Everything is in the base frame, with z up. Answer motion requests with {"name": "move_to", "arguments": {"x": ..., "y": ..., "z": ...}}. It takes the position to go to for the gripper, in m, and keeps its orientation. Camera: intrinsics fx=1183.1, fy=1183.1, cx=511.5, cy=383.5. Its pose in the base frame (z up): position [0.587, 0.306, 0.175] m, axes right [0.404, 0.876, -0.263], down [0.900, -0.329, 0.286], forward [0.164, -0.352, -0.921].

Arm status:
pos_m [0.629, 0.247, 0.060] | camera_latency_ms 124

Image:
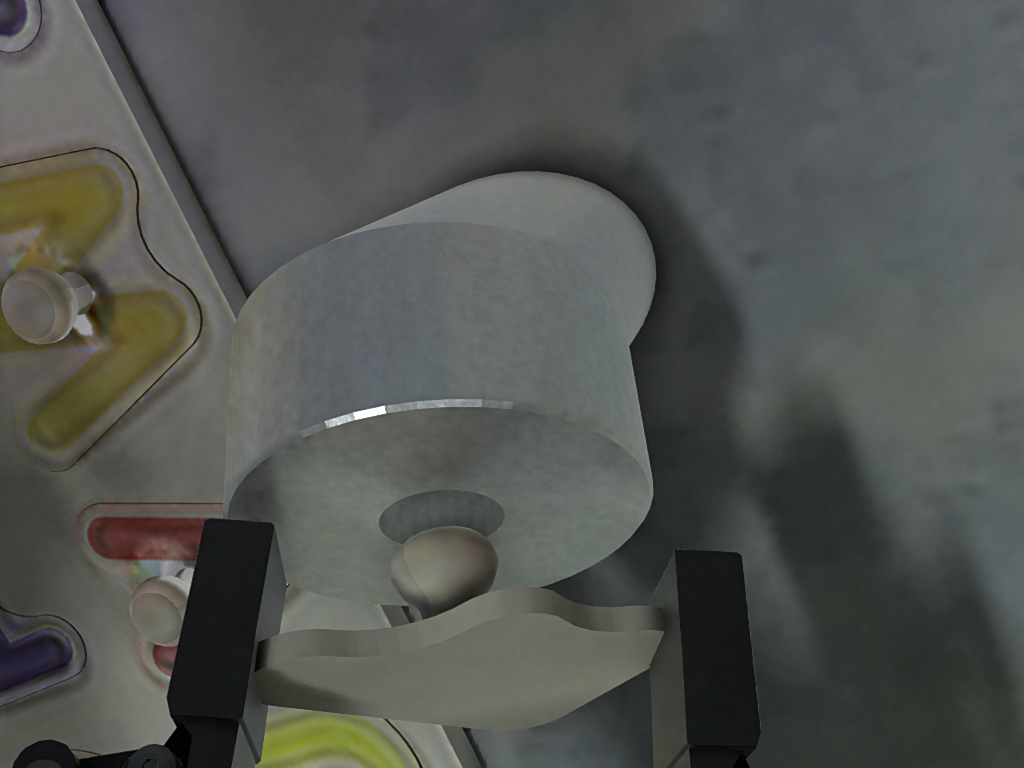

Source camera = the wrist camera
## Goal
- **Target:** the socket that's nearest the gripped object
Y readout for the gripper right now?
0.247 m
